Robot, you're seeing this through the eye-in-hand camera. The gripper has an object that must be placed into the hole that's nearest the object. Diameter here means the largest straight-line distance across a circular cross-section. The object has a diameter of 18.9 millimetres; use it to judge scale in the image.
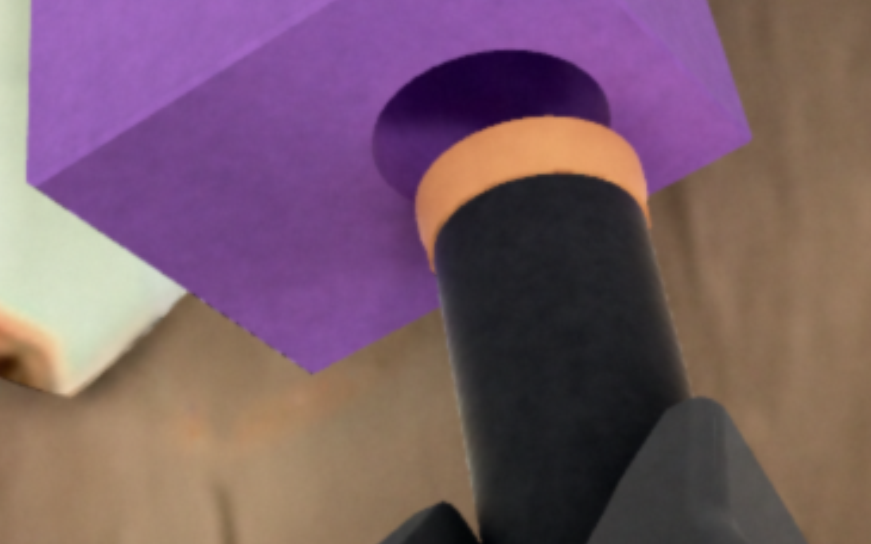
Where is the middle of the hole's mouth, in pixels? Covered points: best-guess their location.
[491, 135]
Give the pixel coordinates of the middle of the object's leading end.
[528, 189]
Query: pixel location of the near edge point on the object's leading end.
[513, 115]
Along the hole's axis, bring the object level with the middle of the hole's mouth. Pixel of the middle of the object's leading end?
[524, 173]
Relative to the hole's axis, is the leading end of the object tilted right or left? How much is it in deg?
left, 0.2 deg
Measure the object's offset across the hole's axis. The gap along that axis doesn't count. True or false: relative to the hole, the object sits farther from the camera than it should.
True
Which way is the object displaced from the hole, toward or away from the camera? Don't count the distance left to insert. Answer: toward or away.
away
